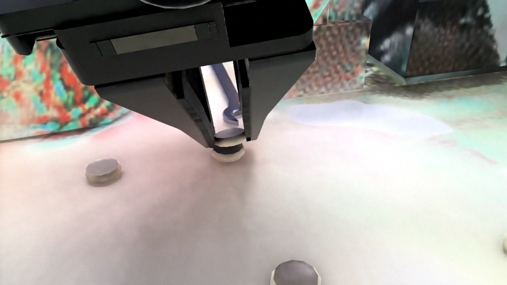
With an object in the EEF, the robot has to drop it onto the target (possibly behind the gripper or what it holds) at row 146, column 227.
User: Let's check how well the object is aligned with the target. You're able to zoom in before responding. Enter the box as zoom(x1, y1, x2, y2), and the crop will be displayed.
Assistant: zoom(180, 80, 280, 180)
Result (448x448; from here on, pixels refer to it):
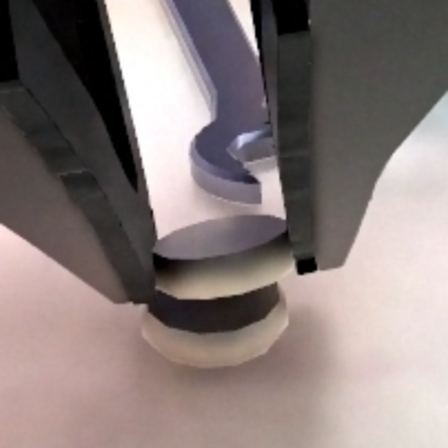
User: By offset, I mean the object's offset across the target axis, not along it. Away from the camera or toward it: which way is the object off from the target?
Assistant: toward
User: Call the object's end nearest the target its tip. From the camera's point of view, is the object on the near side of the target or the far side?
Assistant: The near side.
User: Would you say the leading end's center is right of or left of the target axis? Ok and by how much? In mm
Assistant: right, 1.7 mm
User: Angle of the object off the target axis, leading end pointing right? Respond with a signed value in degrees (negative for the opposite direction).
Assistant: 7
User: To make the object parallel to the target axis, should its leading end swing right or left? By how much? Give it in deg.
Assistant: left, 7°
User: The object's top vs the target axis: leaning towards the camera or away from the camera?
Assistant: away
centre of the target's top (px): [213, 296]
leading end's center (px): [227, 275]
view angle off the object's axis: 73°
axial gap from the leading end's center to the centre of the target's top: 3.6 mm
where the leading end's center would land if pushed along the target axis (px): [229, 304]
